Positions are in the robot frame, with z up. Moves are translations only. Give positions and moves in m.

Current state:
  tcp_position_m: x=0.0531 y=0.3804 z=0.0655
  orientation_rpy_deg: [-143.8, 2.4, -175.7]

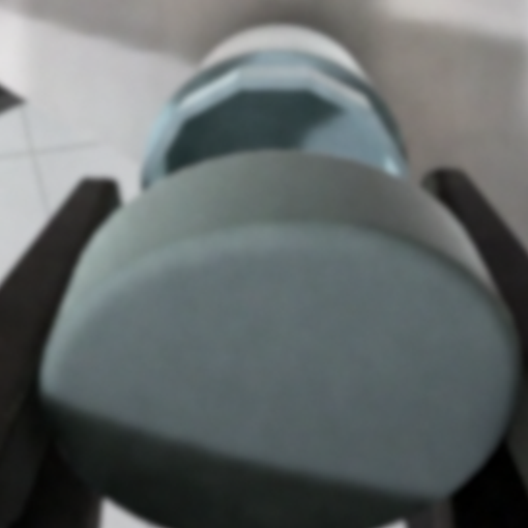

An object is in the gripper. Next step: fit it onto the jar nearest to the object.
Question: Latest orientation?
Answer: [-143.8, 2.4, -175.7]
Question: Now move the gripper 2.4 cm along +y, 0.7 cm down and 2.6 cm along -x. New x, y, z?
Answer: x=0.0271 y=0.4044 z=0.0585
